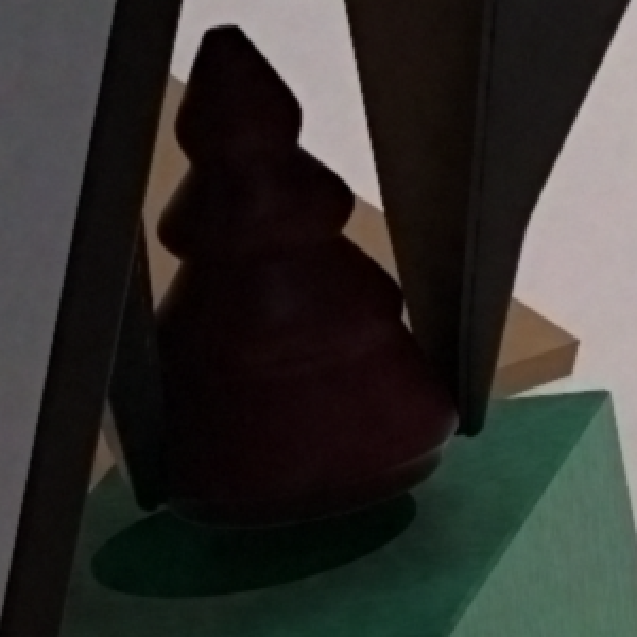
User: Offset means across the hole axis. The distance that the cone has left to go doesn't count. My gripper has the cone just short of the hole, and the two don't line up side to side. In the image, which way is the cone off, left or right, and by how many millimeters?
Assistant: Right, 7 mm
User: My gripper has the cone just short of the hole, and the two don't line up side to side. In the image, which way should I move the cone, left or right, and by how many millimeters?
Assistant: Left, 7 mm
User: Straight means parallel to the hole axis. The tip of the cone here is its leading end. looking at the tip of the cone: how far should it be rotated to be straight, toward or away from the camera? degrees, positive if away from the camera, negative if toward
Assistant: +4°
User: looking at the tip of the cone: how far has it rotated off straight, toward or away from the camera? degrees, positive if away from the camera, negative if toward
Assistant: -4°
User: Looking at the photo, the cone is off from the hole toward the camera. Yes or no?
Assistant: Yes
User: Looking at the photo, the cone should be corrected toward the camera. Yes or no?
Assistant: No
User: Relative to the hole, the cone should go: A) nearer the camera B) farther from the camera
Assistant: B
